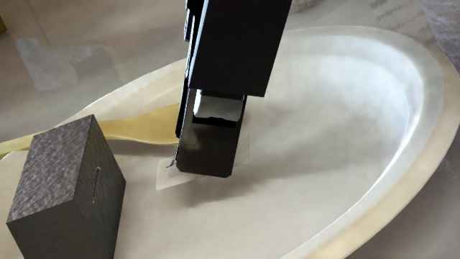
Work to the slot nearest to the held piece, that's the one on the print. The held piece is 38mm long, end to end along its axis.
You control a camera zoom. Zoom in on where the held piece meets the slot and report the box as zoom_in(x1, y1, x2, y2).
zoom_in(70, 39, 290, 259)
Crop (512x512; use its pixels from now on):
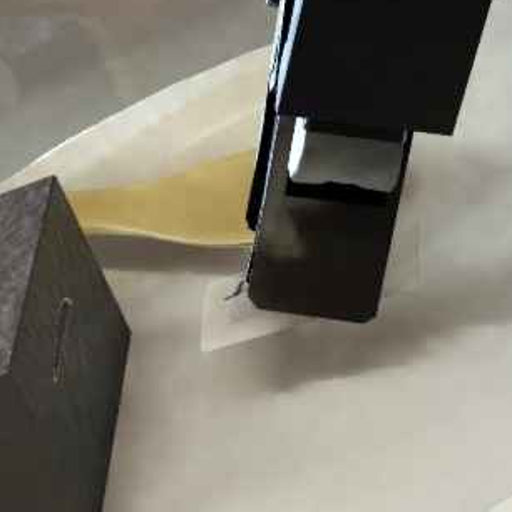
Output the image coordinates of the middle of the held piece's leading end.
(204, 313)
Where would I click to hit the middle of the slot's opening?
(59, 334)
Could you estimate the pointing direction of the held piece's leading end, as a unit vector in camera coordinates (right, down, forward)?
[-0.95, 0.29, 0.14]
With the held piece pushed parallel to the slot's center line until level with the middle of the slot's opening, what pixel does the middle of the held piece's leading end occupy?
(75, 360)
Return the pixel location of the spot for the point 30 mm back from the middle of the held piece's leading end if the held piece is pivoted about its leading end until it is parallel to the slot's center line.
(370, 254)
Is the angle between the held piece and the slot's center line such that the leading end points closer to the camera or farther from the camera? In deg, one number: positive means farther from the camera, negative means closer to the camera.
-1
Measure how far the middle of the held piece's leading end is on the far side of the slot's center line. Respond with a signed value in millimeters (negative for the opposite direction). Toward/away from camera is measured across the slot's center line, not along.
4
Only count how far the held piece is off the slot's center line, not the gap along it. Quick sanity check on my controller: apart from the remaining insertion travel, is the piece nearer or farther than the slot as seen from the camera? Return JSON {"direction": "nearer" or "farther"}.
{"direction": "farther"}
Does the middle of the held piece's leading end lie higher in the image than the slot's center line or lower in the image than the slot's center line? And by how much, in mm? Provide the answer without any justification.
Lower, 5 mm
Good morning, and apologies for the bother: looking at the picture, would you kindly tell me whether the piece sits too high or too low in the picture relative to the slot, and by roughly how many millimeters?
Too low, by 5 mm
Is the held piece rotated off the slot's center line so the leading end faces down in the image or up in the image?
Up
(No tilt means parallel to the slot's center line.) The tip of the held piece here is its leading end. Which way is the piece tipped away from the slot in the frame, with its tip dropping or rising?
rising
